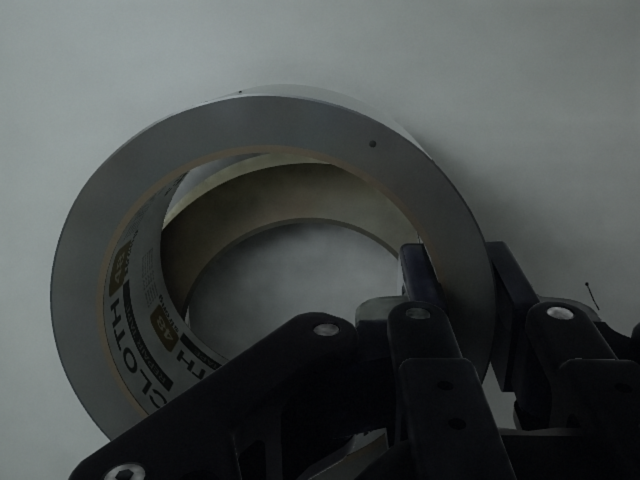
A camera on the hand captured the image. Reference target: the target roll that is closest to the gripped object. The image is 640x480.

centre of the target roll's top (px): (306, 339)
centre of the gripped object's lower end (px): (288, 258)
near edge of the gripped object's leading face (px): (251, 87)
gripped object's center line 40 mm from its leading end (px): (275, 307)
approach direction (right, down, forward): [-0.12, -0.29, 0.95]
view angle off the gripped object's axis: 18°
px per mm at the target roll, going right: 3.1
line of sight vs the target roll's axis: 26°
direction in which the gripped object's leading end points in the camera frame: [0.03, -0.27, 0.96]
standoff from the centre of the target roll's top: 7.9 mm
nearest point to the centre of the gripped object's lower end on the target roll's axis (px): (308, 350)
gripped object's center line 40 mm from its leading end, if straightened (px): (300, 310)
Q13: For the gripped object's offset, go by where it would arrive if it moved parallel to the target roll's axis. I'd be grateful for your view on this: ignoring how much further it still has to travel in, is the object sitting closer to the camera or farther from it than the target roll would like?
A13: closer
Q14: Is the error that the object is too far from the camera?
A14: No
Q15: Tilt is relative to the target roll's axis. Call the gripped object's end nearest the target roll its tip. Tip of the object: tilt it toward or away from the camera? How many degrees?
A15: Toward, 3°
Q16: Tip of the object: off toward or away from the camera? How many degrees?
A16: Away, 3°
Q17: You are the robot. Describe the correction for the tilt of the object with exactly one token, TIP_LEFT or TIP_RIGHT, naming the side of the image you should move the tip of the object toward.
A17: TIP_LEFT
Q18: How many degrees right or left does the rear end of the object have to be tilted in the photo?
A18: 8° right.
